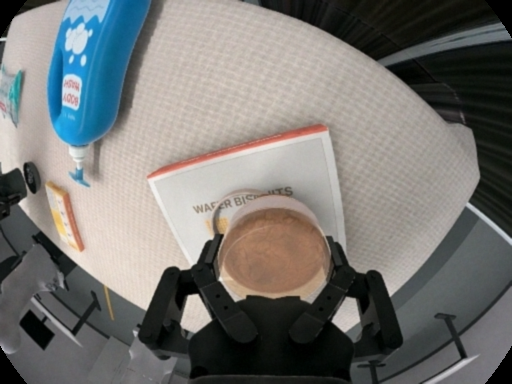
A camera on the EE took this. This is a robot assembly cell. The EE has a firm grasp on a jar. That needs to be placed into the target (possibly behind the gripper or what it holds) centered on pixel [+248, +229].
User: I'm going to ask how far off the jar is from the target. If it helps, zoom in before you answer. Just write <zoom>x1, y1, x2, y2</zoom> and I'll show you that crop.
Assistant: <zoom>150, 110, 370, 330</zoom>
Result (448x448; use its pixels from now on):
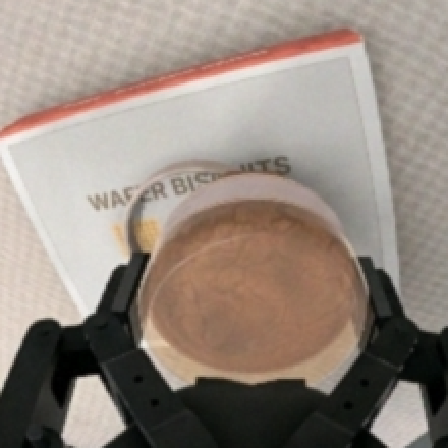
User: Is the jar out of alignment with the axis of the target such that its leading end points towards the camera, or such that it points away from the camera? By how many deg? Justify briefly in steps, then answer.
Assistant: If it were straight, the jar would be seen about 35° from end-on
It's seen about 28° from end-on
Its rear end leans 35 - 28 = 7° towards the camera, so its leading end points away from the camera
So: away, 7 degrees
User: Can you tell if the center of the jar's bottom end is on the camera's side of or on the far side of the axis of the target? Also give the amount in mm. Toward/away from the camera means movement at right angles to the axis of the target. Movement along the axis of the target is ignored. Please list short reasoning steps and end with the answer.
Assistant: Leading end at (251, 244), target at (200, 242)
Gap along the axis ≈ 8.9 mm
Pushed straight in, it lands at (252, 234)
Its miss has a component of 16.7 px towards the camera
Scale that way ≈ 1.65 px/mm
Offset = 16.7 / 1.65 = 10.1 mm
So: camera's side, 10.1 mm
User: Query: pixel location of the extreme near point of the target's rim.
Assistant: (210, 173)
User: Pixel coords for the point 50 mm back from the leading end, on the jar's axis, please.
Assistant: (252, 308)
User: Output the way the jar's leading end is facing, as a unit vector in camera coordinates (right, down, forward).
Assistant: [0.07, -0.31, 0.95]
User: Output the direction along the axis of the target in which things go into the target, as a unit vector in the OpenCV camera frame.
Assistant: [0.12, -0.41, 0.91]
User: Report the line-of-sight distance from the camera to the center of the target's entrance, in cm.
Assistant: 21.3 cm
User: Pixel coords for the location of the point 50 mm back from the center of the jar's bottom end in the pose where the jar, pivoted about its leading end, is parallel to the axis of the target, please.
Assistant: (244, 318)
